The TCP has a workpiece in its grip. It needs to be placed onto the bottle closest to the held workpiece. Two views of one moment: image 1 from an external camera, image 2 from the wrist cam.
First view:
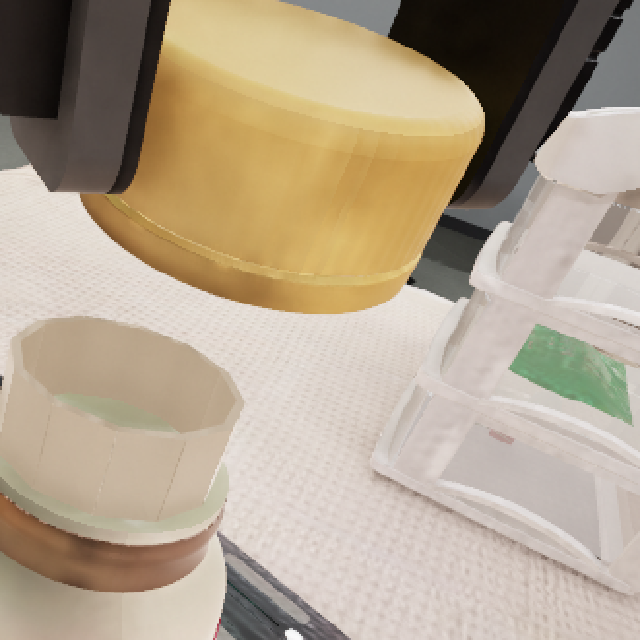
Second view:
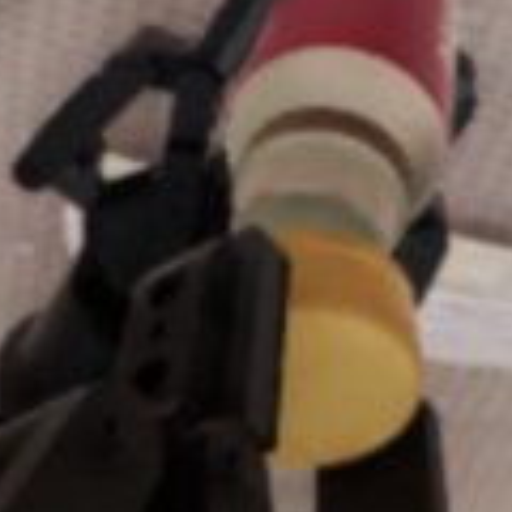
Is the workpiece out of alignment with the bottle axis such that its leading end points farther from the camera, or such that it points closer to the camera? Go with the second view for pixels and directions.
Farther
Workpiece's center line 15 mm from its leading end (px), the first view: (291, 81)
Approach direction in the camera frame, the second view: [0.13, -0.56, 0.82]
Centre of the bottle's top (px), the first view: (130, 370)

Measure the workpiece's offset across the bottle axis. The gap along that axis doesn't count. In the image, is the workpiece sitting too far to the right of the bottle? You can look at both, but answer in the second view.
Yes

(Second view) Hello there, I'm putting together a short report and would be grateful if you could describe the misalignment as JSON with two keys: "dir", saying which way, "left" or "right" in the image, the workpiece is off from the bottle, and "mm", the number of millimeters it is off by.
{"dir": "right", "mm": 2}
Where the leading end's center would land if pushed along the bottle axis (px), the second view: (323, 223)
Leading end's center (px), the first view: (243, 215)
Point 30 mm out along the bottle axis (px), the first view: (197, 150)
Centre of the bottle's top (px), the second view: (309, 250)
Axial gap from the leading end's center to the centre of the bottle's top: 2.5 cm
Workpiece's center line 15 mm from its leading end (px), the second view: (305, 382)
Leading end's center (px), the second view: (302, 314)

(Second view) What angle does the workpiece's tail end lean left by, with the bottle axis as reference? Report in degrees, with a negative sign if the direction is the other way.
-11

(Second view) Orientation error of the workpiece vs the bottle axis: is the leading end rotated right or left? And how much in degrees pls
Left, 11°

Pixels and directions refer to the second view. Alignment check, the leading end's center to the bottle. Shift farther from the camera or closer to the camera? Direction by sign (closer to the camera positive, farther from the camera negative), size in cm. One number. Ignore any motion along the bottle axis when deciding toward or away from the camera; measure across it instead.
-0.8

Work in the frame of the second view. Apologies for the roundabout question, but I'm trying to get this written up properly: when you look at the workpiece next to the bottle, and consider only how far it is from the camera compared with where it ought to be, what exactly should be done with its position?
Move it farther from the camera
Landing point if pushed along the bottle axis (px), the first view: (179, 396)
